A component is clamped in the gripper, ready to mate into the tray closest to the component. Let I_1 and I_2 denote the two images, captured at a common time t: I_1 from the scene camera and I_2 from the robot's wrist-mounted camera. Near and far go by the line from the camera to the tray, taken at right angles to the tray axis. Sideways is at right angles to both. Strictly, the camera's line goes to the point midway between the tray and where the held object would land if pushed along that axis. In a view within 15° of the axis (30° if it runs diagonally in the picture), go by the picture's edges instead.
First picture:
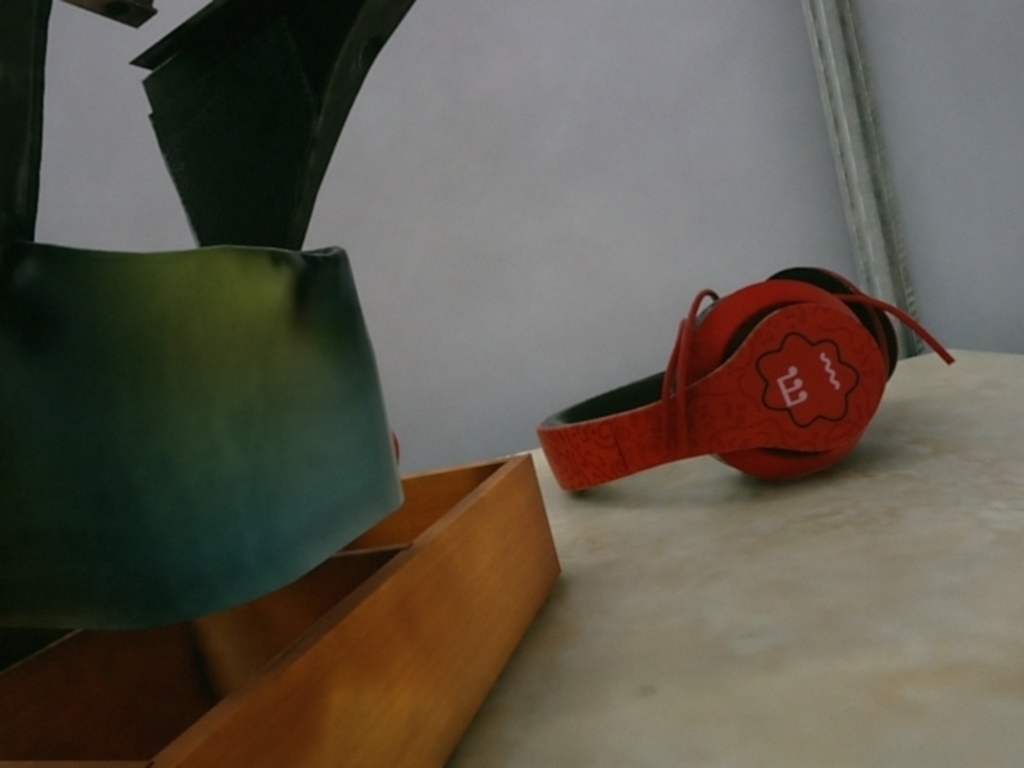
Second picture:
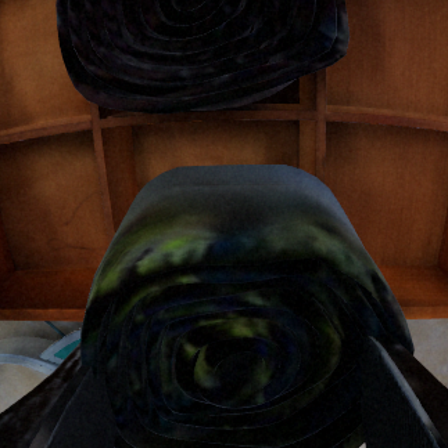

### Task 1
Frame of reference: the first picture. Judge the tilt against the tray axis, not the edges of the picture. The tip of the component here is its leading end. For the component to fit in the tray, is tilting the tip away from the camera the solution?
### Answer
No

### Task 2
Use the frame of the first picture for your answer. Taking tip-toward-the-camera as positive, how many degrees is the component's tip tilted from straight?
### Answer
-3 degrees

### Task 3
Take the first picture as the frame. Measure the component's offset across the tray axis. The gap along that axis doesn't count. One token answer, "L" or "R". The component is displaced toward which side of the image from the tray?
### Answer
R

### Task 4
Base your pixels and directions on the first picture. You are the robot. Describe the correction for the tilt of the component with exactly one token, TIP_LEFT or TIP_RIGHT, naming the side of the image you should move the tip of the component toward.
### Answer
TIP_RIGHT

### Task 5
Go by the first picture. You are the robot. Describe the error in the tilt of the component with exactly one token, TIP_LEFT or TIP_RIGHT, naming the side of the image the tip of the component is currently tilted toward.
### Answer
TIP_LEFT

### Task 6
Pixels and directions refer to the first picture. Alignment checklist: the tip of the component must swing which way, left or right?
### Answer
right
